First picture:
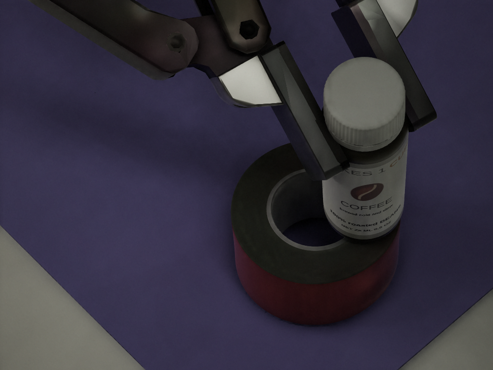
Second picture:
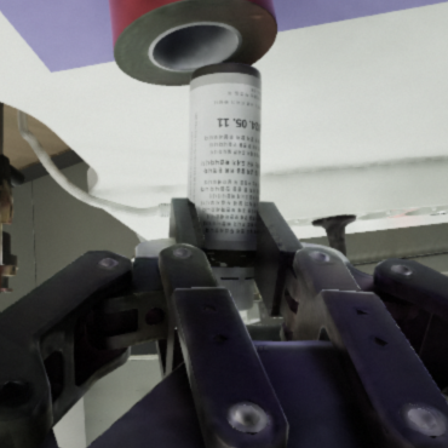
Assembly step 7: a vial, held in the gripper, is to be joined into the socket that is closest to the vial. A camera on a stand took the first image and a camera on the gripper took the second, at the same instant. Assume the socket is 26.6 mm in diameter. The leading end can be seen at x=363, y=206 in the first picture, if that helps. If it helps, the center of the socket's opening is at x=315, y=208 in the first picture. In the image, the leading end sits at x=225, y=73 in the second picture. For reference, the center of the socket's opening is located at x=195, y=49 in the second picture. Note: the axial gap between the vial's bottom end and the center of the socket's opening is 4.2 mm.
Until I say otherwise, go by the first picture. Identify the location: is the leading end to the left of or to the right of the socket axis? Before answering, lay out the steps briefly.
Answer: Leading end at x=363, y=206, socket at x=315, y=208
Gap along the axis ≈ 4.2 mm
Pushed straight in, it lands at x=363, y=214
Its miss has a component of 47.5 px to the right
Scale that way ≈ 3.32 px/mm
Offset = 47.5 / 3.32 = 14.3 mm
Final answer: Right
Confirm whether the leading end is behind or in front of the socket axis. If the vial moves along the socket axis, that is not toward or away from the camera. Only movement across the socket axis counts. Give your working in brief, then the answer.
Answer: The first picture: leading end at x=363, y=206, socket at x=315, y=208
The second picture: leading end at x=225, y=73, socket at x=195, y=49
Let g be the gap along the axis, d the offset away from the first picture's camera, and s the offset to the right in the first picture
s ≈ 14.3 mm
In the first picture it looks 0.2 mm out along the axis: 0.55 g + 0.84 d - 0.02 s = 0.2
In the second picture it looks 9.1 mm out along the axis: 0.87 g - 0.36 d + 0.32 s = 9.1
Solving: g = 4.3 mm, d = -2.2 mm
Final answer: In front
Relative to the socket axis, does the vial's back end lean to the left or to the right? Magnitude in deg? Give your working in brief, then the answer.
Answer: Leading end at x=363, y=206
50 mm back along its center line: x=363, y=137
If it were straight, that would be at x=366, y=106
The difference has a component of 2.3 px to the left
At about 3.68 px/mm, that's 2.3 / 3.68 = 0.6 mm
Its back end leans asin(0.6 / 50) = 1° that way, so its leading end points to the right
Final answer: Left, 1°
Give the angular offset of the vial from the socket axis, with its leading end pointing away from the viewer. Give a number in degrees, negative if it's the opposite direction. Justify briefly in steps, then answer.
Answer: If it were straight, the vial would be seen about 33° from end-on
It's seen about 22° from end-on
Its back end leans 33 - 22 = 11° toward the viewer, so its leading end points away from the viewer
Final answer: 11
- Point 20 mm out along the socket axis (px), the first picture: x=315, y=170
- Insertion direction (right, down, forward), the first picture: [0.04, 0.56, 0.83]
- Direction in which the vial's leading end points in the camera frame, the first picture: [0.06, 0.39, 0.92]
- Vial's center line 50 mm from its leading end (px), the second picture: x=222, y=221
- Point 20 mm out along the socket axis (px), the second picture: x=201, y=108
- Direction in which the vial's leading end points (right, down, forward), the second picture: [0.03, -1.00, 0.04]
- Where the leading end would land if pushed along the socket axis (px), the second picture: x=224, y=61
